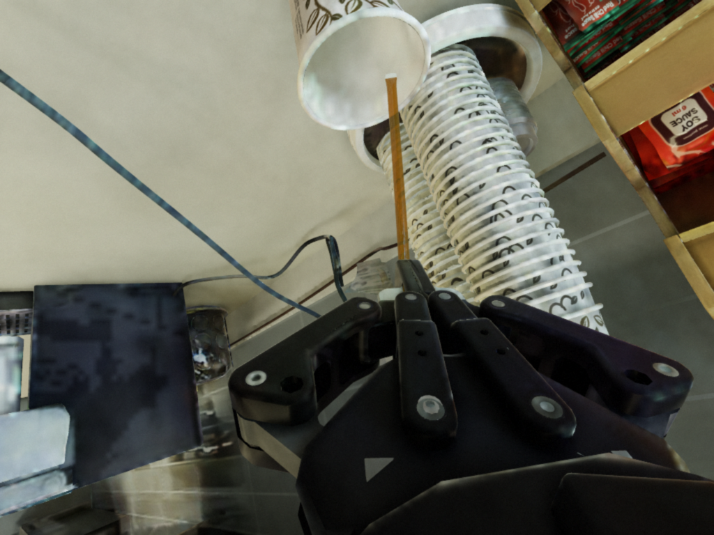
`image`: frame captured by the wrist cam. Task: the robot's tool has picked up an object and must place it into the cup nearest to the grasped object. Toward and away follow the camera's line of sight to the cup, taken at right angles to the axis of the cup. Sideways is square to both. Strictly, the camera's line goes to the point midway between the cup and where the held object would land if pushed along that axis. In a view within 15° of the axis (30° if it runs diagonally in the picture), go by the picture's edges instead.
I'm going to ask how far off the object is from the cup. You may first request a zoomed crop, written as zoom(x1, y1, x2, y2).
zoom(260, 0, 540, 280)
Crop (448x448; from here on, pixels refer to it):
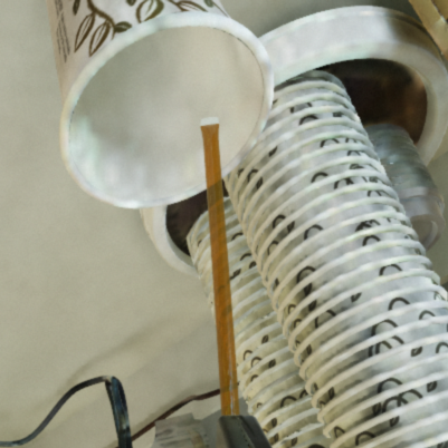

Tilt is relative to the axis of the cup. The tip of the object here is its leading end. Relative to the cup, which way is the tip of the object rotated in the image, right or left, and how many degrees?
Right, 14 degrees
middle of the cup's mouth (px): [168, 130]
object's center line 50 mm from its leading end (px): [216, 224]
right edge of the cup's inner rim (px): [266, 78]
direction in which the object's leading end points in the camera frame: [-0.03, -0.96, 0.28]
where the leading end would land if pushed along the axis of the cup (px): [206, 110]
